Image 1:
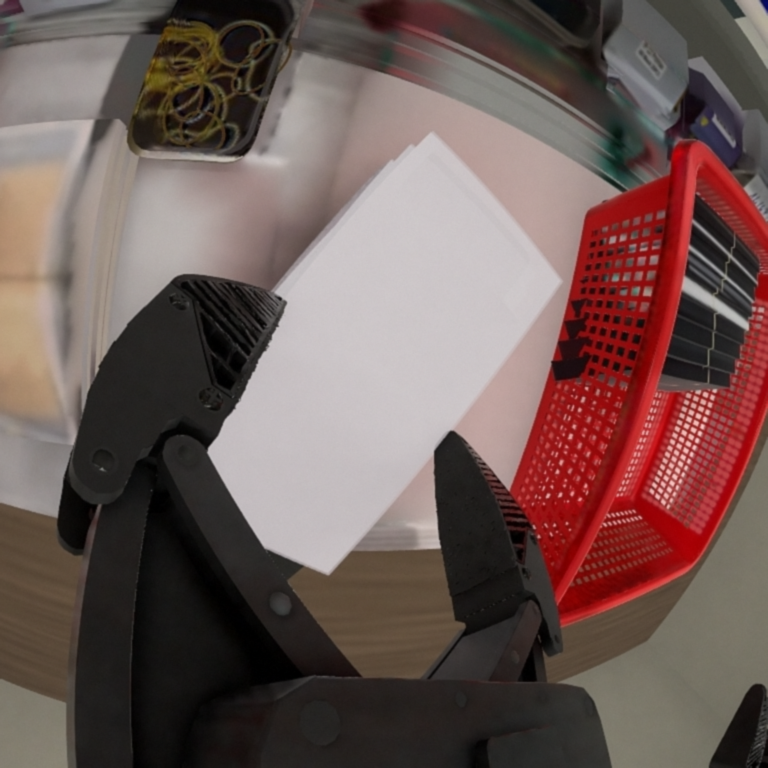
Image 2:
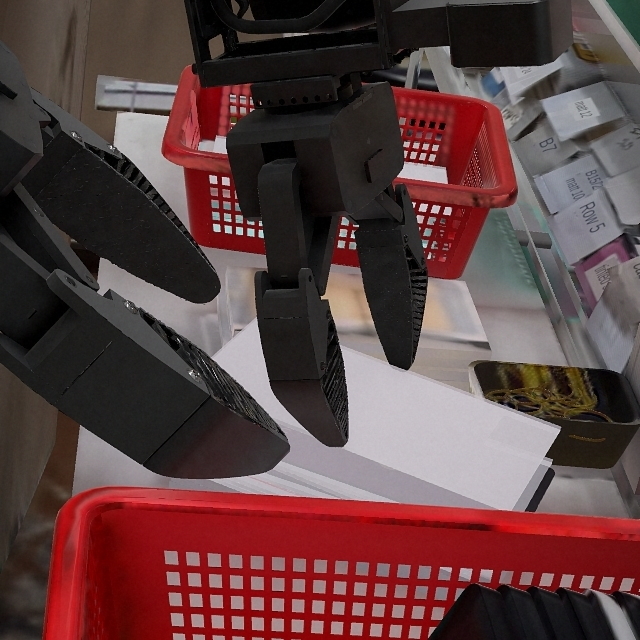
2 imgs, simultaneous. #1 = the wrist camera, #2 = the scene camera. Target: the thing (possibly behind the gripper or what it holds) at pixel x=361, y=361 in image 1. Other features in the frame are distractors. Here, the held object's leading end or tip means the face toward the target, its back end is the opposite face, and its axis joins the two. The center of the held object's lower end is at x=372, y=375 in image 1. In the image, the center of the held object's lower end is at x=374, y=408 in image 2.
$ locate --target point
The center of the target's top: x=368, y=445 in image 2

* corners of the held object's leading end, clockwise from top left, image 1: x=430, y=132, x=560, y=281, x=327, y=572, x=156, y=487
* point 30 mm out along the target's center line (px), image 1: x=380, y=382
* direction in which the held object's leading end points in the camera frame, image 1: [-0.31, -0.28, 0.91]
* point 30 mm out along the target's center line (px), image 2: x=377, y=395
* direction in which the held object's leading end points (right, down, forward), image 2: [-0.17, 0.86, 0.48]
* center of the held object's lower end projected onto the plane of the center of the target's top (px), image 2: x=367, y=443
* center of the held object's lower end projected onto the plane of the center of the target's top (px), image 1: x=359, y=361
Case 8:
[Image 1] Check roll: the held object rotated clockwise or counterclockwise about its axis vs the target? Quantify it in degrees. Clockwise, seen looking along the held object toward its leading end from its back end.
clockwise, 1°
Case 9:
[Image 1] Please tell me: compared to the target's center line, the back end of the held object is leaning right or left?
right
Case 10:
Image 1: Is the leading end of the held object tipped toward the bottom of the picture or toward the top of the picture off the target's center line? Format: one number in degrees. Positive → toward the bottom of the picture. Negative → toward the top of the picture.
1
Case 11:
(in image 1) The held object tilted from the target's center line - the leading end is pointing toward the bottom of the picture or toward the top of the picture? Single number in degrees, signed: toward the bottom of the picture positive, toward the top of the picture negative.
1
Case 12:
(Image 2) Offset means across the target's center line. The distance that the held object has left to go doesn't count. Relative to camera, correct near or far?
Near
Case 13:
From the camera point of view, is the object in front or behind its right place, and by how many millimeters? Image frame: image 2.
Behind, 0.9 mm
